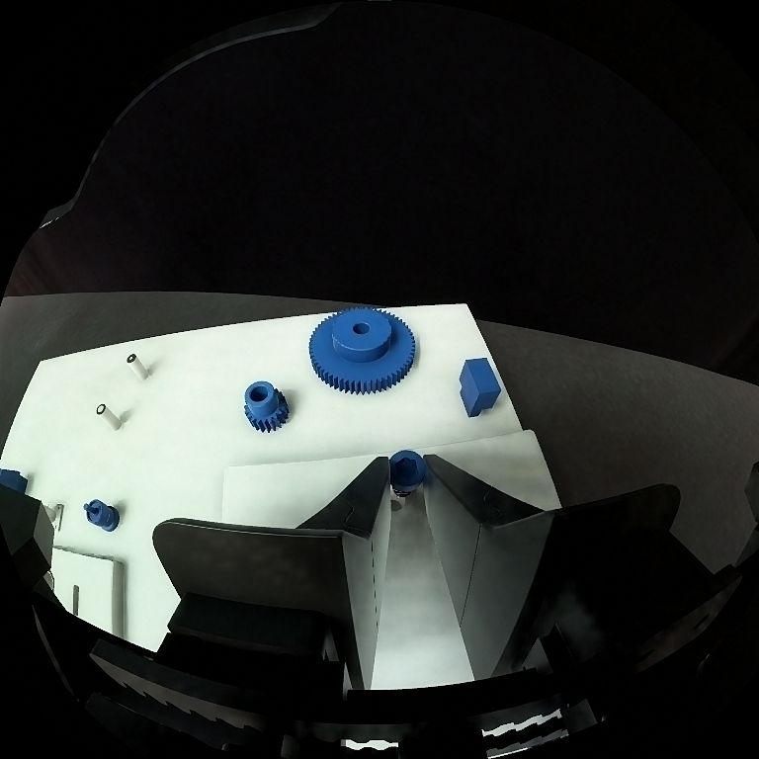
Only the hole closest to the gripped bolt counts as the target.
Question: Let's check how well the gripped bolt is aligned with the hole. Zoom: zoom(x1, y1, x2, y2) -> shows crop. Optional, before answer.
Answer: zoom(360, 440, 460, 540)
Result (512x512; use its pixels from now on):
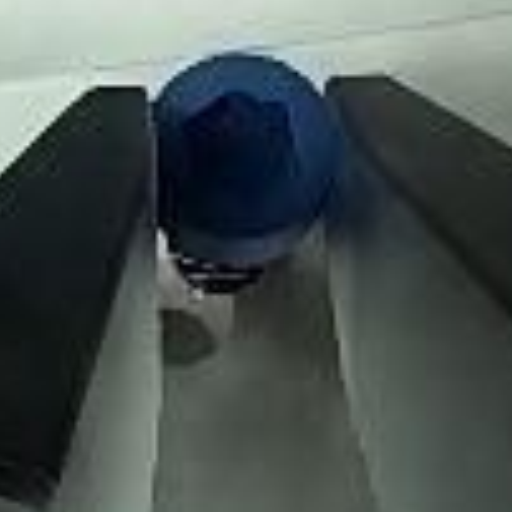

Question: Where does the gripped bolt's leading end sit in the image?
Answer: (218, 245)

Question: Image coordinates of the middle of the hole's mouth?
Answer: (177, 310)

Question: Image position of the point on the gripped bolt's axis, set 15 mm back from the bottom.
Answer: (229, 197)

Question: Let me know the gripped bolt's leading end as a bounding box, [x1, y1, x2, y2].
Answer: [167, 196, 270, 295]

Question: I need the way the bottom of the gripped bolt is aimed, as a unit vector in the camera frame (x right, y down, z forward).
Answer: [0.01, 0.53, 0.85]

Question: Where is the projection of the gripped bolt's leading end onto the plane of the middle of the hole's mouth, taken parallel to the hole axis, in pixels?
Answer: (212, 269)

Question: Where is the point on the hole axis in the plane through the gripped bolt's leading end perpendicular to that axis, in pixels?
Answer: (182, 288)

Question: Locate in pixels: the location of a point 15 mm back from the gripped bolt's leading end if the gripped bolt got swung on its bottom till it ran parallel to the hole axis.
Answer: (236, 178)

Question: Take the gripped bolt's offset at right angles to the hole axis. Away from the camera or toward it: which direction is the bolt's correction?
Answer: Toward the camera.

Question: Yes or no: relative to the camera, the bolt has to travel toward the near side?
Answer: Yes

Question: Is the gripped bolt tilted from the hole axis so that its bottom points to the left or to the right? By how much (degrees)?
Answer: 1° right

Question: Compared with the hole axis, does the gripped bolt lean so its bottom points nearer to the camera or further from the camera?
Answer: further

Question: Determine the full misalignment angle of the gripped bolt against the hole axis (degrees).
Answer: 6
